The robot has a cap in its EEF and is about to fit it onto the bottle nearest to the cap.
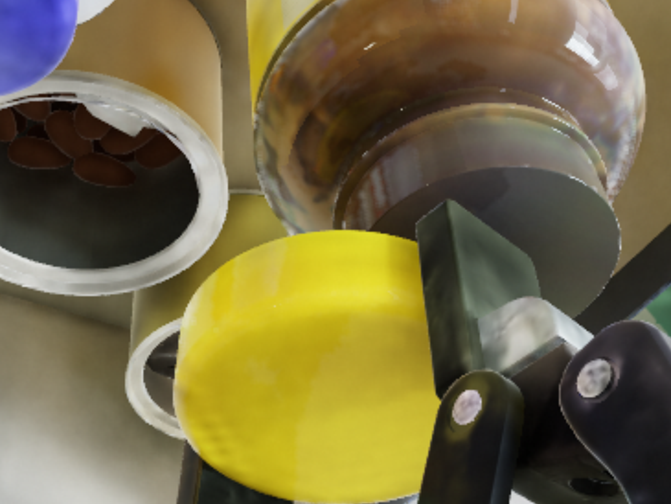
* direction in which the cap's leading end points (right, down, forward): [-0.01, -0.69, 0.72]
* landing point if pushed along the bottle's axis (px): (335, 303)
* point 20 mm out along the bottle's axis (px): (512, 359)
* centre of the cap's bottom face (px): (341, 348)
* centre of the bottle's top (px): (487, 271)
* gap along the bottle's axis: 10.4 mm
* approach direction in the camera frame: [-0.10, -0.71, 0.70]

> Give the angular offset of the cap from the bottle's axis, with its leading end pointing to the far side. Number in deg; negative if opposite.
2.9
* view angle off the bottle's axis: 49.4°
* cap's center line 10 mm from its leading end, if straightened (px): (347, 395)
